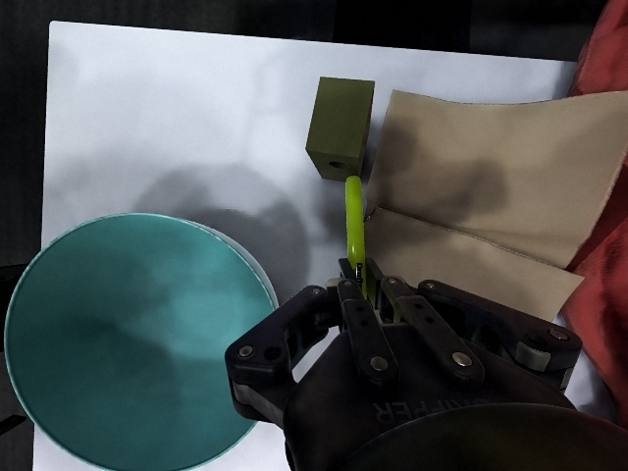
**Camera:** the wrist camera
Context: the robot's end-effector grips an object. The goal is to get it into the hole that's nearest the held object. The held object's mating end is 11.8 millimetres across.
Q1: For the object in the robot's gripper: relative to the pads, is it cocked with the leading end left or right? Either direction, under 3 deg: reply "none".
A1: none
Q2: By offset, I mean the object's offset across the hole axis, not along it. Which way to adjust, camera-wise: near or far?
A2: Near.
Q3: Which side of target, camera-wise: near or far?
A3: Far.
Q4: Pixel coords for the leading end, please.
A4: (353, 176)
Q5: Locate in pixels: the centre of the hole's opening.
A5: (339, 165)
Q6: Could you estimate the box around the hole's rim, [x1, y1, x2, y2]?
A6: [329, 161, 349, 168]
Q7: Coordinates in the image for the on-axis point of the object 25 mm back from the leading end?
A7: (354, 211)
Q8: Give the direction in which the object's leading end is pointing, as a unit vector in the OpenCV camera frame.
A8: [-0.05, -1.00, 0.00]
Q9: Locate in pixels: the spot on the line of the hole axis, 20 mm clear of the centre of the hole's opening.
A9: (332, 194)
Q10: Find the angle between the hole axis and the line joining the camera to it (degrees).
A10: 73
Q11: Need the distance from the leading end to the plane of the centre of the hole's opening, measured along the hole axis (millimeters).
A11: 3.6
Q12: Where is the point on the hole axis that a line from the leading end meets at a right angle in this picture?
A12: (337, 170)
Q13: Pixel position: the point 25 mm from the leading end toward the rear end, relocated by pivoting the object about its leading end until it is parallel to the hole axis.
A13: (345, 210)
